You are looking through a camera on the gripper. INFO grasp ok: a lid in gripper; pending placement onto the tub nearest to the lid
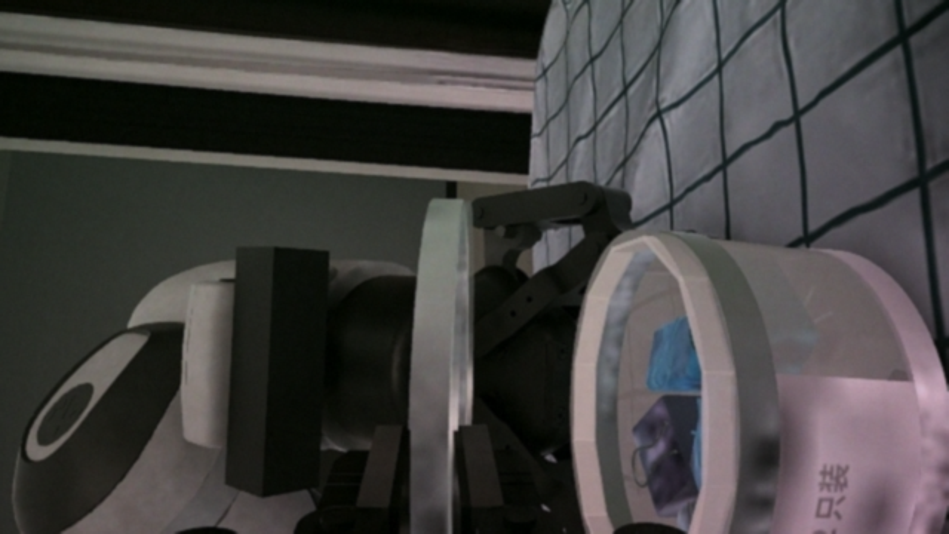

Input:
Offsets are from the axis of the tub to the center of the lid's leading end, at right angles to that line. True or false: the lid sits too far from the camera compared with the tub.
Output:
False
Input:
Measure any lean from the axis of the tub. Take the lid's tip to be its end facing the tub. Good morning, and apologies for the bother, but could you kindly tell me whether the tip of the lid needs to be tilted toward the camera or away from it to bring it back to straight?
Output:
Away
